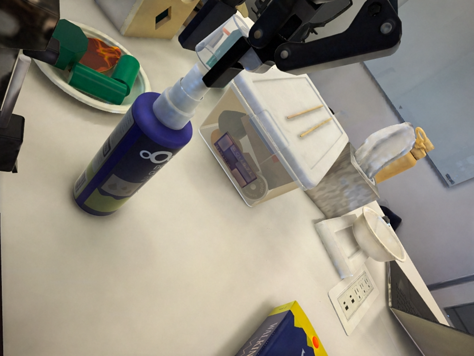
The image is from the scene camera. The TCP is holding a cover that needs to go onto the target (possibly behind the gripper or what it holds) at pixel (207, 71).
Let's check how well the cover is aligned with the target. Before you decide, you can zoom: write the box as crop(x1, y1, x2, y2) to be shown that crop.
crop(160, 10, 260, 110)
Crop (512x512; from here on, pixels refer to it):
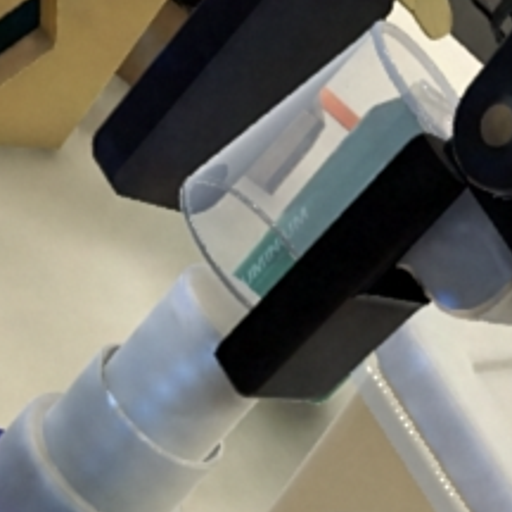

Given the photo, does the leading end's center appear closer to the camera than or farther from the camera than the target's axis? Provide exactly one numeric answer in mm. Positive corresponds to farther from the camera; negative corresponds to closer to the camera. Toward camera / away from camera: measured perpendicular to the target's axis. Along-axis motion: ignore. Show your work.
Leading end at (254, 263), target at (241, 314)
Gap along the axis ≈ 3.5 mm
Pushed straight on, it lands at (238, 281)
Its miss has a component of 21.3 px farther from the camera
Scale that way ≈ 3.15 px/mm
Offset = 21.3 / 3.15 = 6.8 mm
Answer: 6.8

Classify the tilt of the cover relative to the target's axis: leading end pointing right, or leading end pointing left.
left
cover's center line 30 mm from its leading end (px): (421, 97)
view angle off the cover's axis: 68°
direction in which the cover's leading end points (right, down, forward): [-0.73, 0.44, 0.53]
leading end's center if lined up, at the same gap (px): (257, 295)
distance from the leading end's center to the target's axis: 7.4 mm
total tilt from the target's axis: 4°
